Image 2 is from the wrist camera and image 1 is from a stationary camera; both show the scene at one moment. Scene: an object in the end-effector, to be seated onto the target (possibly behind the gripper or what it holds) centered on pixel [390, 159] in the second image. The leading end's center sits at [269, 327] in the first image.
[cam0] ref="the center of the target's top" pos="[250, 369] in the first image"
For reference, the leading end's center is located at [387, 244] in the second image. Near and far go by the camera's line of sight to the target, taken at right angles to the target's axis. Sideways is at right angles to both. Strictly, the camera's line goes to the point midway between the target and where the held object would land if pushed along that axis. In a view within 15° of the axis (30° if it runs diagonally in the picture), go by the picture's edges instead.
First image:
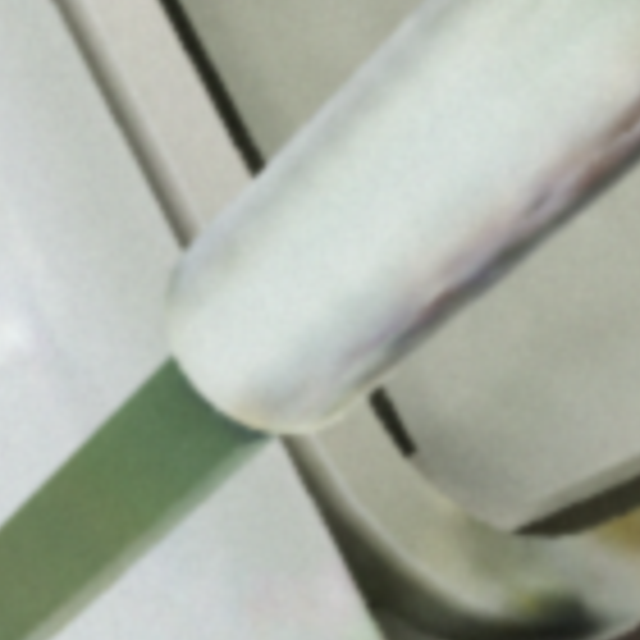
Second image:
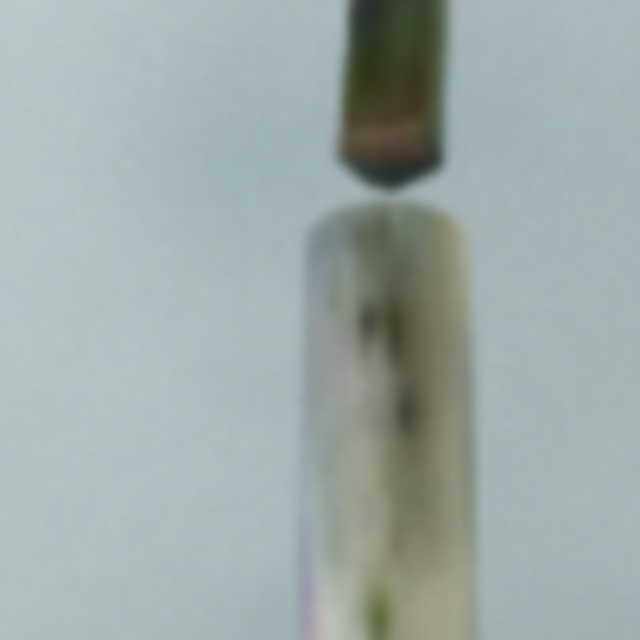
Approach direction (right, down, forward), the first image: [-0.56, 0.51, 0.65]

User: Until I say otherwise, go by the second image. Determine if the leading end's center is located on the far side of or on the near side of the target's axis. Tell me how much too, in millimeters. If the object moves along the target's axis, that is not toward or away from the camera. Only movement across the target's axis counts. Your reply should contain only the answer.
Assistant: Far side, 2.7 mm

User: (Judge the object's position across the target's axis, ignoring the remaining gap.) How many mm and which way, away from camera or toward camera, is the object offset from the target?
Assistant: 2.7 mm away from the camera.
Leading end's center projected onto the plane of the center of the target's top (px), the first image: [212, 377]
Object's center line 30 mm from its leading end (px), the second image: [387, 616]
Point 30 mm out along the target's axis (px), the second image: [386, 499]

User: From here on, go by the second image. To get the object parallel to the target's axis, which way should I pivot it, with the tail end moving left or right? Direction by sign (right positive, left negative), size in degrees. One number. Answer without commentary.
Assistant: -1

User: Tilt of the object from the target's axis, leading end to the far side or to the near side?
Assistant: Near side
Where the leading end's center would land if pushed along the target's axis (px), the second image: [388, 182]
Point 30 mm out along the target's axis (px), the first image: [562, 104]
